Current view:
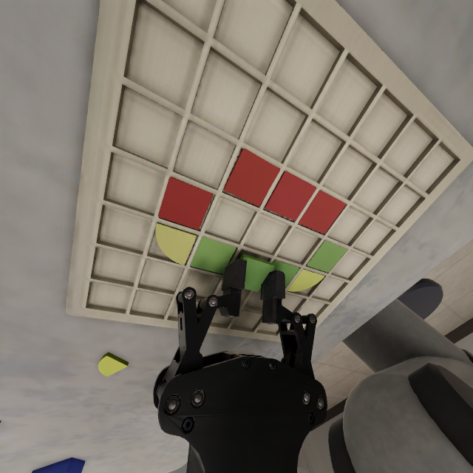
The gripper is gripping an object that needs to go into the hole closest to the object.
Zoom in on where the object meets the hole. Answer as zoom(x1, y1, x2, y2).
zoom(210, 220, 310, 320)
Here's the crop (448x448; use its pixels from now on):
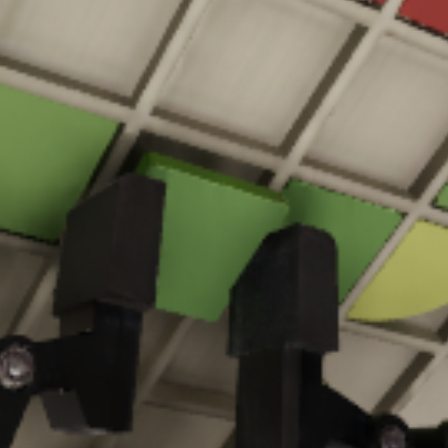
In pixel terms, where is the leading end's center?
(180, 234)
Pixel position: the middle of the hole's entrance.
(175, 211)
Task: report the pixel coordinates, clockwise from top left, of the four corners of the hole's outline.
(141, 128), (278, 172), (205, 284), (73, 251)
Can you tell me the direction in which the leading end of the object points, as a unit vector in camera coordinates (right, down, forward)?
[-0.17, -0.47, 0.87]
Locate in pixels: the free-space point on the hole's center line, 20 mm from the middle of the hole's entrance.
(205, 295)
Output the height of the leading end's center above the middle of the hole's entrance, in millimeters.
7.4
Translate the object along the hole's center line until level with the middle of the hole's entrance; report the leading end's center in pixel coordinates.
(170, 205)
